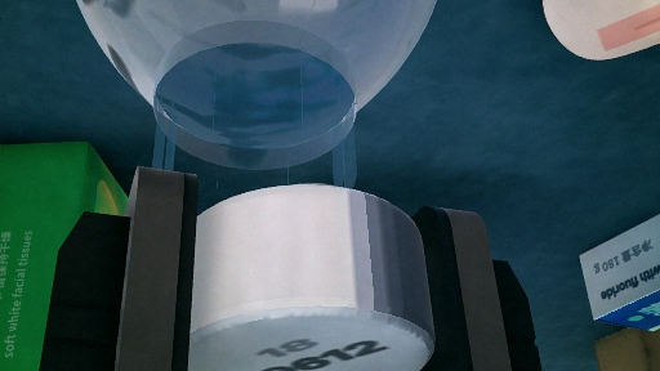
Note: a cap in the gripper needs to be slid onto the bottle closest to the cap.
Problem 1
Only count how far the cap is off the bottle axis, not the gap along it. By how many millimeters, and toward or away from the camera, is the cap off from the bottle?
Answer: 7.3 mm away from the camera.

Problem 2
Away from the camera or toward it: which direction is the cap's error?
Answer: Away from the camera.

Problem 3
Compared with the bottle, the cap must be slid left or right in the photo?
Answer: Left

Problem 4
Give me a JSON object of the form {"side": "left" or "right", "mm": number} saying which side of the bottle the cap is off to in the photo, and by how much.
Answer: {"side": "right", "mm": 5.7}
